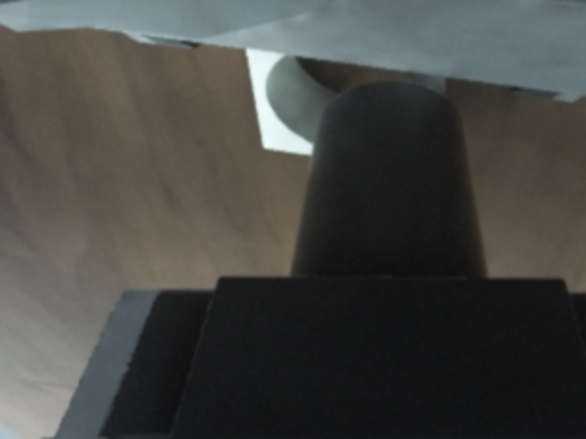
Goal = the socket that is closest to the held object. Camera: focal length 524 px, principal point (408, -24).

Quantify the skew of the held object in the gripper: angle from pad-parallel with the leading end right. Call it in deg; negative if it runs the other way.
0

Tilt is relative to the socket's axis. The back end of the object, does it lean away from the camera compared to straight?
No

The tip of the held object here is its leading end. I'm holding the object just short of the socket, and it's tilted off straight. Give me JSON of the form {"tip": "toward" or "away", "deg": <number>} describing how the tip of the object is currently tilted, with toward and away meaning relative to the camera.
{"tip": "away", "deg": 9}

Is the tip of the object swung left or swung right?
It's swung left.
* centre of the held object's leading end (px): (391, 136)
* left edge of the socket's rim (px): (265, 86)
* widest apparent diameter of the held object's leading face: 150 px
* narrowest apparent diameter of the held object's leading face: 108 px
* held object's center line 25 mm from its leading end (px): (390, 232)
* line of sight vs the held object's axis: 47 degrees
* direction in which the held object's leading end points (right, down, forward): [-0.02, -0.49, 0.87]
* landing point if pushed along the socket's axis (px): (395, 115)
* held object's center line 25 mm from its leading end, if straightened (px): (371, 240)
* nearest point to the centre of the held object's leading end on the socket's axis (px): (339, 126)
